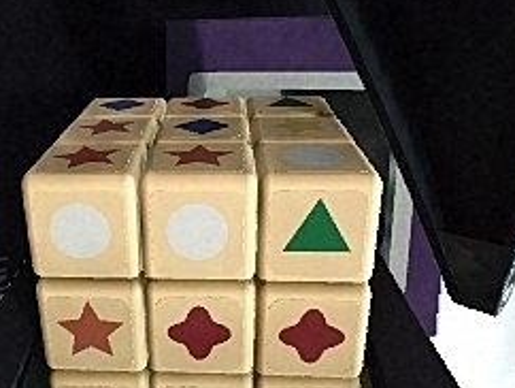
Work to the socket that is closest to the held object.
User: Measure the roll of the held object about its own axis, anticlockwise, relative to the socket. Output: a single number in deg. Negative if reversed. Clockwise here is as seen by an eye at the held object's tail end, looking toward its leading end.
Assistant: -1
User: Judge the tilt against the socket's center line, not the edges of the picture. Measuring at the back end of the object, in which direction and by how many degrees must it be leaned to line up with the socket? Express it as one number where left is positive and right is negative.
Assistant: +12°
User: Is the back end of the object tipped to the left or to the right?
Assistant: right
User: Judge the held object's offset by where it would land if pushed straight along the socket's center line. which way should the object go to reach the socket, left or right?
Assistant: right
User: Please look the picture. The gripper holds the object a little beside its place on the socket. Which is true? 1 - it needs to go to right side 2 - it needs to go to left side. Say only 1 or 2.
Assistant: 1
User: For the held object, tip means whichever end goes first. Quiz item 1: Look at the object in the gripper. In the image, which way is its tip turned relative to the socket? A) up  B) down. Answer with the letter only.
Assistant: A
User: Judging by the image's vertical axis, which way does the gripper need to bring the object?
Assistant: Down
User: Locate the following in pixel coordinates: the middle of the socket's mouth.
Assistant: (294, 184)
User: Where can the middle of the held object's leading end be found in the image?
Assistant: (206, 202)
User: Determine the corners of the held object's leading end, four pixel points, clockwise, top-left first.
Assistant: (92, 96), (324, 94), (309, 297), (108, 293)
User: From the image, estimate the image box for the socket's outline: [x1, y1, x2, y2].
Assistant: [203, 88, 403, 283]
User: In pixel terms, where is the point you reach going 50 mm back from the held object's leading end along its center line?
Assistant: (199, 308)
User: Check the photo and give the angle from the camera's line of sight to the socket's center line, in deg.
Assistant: 13°
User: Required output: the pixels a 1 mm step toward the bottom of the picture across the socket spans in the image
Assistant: 3.1
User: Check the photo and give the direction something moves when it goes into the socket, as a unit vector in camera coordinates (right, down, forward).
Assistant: [0.30, -0.22, 0.93]
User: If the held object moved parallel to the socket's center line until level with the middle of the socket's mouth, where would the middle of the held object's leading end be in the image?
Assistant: (234, 174)
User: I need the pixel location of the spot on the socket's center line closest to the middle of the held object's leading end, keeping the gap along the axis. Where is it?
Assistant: (280, 216)
